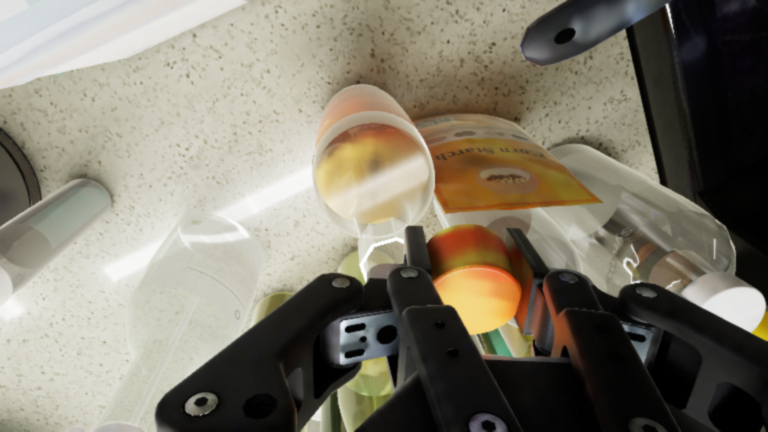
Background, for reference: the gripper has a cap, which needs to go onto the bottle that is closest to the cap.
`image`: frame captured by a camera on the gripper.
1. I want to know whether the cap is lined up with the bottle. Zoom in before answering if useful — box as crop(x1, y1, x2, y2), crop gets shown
crop(300, 30, 610, 340)
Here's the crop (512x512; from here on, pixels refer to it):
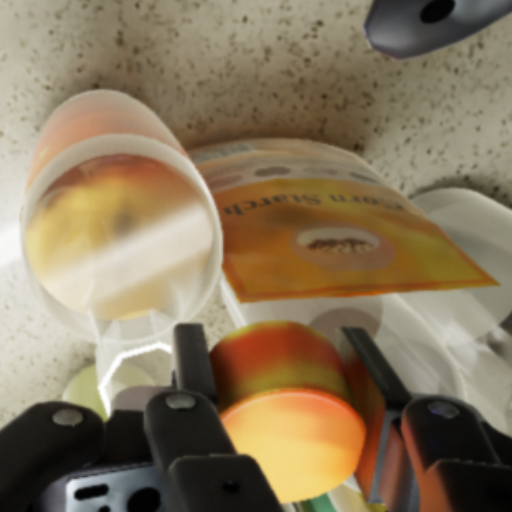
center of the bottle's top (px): (152, 390)
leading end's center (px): (270, 374)
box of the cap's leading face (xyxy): [199, 317, 341, 425]
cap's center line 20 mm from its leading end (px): (283, 441)
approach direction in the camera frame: [-0.09, -0.41, 0.91]
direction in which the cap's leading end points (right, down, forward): [0.02, -0.58, 0.82]
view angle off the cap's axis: 41°
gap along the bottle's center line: 12.0 mm
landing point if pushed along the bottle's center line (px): (257, 349)

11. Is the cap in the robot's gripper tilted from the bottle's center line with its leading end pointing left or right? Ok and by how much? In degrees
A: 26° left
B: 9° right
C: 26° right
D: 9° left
B

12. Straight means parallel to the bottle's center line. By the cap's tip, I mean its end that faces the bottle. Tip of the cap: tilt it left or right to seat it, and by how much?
Left by 9°

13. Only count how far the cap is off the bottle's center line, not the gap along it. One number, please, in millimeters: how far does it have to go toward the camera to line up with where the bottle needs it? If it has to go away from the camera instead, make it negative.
-1.2 mm

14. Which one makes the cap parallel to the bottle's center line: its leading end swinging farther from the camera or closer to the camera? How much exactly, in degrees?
farther, 8°

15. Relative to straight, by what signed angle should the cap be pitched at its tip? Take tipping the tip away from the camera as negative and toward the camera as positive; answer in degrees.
-8°

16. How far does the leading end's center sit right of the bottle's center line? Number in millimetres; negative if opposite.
+26.2
